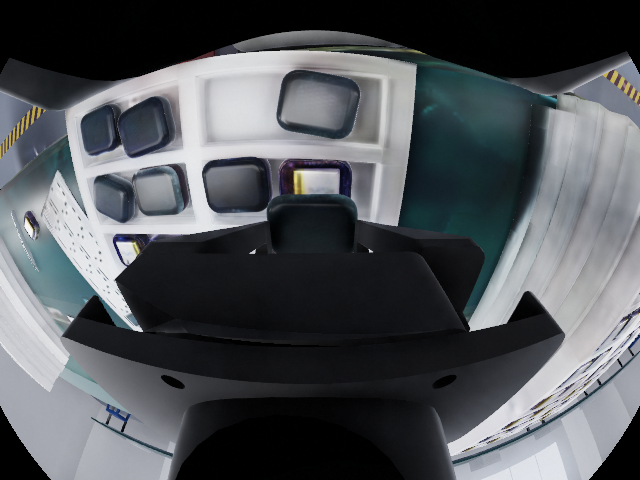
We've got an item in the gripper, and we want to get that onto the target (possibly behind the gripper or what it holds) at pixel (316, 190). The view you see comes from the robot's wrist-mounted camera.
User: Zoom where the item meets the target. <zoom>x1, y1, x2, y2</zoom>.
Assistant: <zoom>260, 160, 410, 310</zoom>
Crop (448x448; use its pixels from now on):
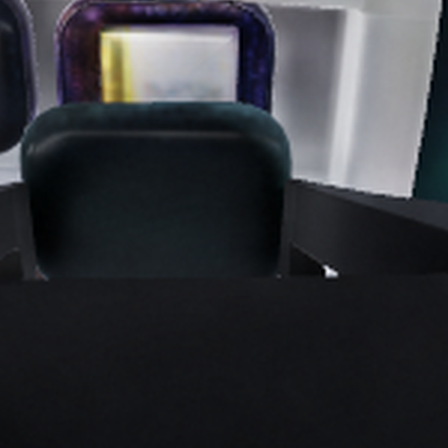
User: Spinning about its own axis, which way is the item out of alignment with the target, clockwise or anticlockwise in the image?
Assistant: It's out anticlockwise.
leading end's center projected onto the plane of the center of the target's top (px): (163,126)
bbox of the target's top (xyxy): [97, 28, 239, 148]
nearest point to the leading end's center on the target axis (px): (162,161)
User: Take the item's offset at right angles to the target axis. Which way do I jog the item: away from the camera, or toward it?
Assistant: toward
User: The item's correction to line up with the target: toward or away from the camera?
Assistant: Toward
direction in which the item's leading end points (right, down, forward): [0.04, -0.52, 0.85]
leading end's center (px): (155,205)
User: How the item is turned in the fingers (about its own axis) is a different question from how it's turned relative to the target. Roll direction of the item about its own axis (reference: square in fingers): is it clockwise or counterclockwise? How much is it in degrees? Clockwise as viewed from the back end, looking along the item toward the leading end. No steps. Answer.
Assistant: 1 degree counterclockwise
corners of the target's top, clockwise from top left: (97,28), (239,30), (234,148), (101,146)
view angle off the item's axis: 29 degrees
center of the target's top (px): (168,89)
